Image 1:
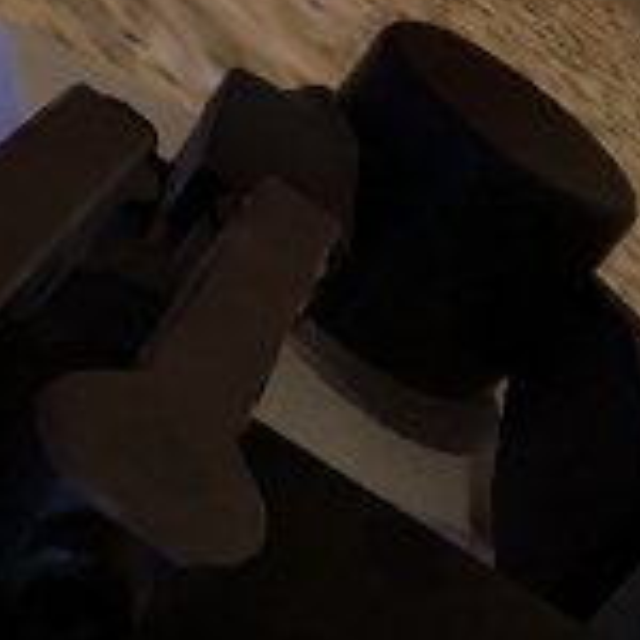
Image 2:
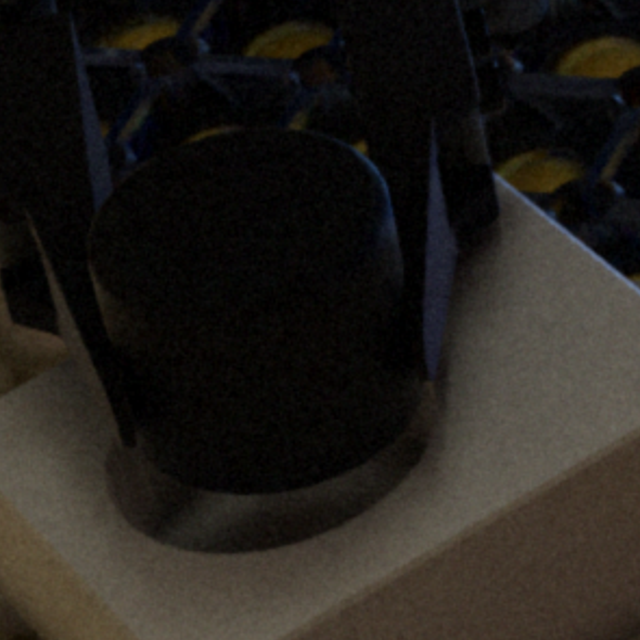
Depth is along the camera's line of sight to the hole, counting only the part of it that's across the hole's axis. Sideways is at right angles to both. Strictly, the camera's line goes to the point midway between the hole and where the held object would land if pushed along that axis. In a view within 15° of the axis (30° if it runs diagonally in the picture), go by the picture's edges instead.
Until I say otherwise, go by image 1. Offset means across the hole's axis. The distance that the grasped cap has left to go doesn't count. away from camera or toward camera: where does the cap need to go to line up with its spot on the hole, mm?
away from camera, 1.9 mm
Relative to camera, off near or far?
Near
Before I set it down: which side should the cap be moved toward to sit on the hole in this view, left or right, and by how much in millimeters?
Right, 1.6 millimeters
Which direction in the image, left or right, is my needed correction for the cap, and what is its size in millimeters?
Right, 1.6 mm
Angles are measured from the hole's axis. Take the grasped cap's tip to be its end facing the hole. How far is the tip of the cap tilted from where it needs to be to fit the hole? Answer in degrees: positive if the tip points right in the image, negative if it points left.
+4°
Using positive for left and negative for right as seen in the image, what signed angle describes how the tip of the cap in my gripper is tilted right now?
-4°
